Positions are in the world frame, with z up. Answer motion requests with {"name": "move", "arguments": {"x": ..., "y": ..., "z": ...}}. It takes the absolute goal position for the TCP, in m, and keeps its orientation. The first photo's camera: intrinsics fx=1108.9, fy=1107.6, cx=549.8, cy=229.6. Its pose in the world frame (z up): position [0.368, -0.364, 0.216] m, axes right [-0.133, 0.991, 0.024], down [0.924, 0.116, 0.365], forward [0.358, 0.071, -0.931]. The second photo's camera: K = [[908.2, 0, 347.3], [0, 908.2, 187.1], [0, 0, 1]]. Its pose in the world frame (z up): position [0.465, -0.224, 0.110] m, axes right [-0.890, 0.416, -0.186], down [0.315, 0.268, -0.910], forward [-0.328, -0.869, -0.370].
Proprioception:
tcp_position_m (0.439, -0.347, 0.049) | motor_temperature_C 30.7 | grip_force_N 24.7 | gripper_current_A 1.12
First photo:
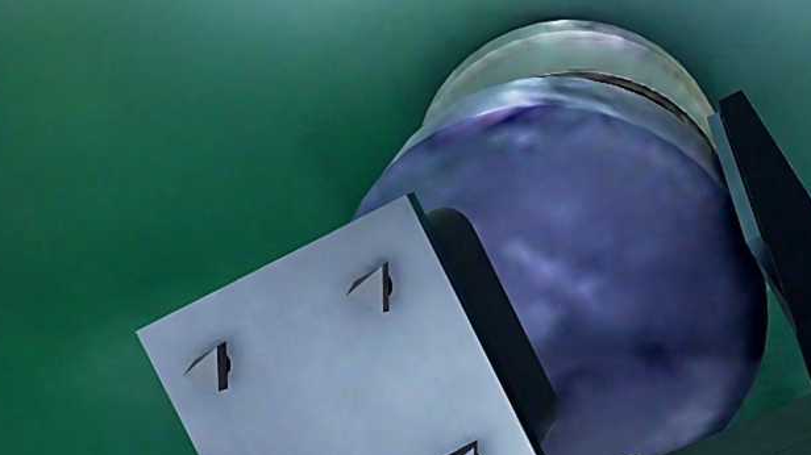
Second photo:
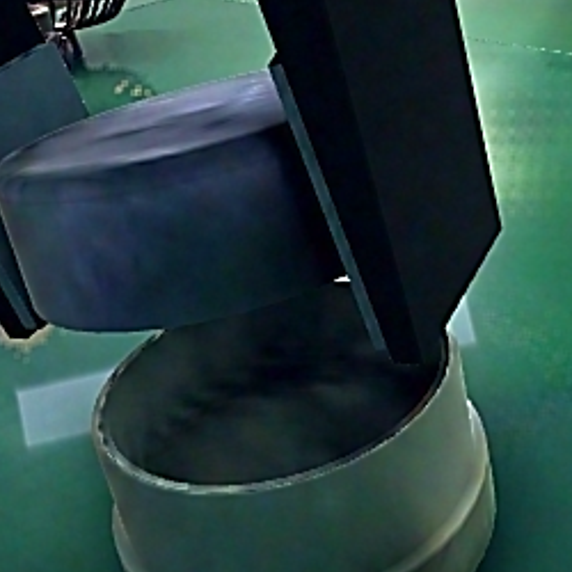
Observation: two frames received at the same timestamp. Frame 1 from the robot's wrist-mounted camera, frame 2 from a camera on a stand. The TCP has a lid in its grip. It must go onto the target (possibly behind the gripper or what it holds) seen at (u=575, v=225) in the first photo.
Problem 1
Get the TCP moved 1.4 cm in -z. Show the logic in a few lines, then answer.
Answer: Now at (0.439, -0.347, 0.049)
Move by (0.000, 0.000, -0.014)
x: 0.439 + 0.000 = 0.439
y: -0.347 + 0.000 = -0.347
z: 0.049 - 0.014 = 0.035
Final answer: {"name": "move", "arguments": {"x": 0.439, "y": -0.347, "z": 0.035}}
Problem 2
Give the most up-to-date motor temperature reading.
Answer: 30.7 C
